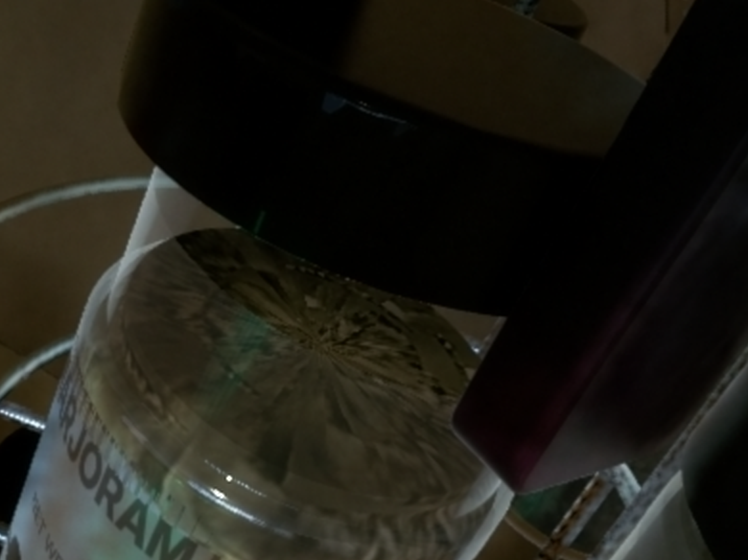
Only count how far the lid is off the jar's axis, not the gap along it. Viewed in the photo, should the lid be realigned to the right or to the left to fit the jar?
Right
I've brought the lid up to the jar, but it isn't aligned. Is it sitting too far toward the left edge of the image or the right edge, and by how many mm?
The left edge, 2.8 mm
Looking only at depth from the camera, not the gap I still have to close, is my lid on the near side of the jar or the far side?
It's on the far side.
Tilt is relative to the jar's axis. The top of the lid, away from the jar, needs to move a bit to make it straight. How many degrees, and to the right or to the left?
3° to the right
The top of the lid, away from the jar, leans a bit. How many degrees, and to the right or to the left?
3° to the left
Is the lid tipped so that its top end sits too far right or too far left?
left
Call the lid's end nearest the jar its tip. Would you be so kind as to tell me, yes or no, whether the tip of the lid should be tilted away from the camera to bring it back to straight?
Yes
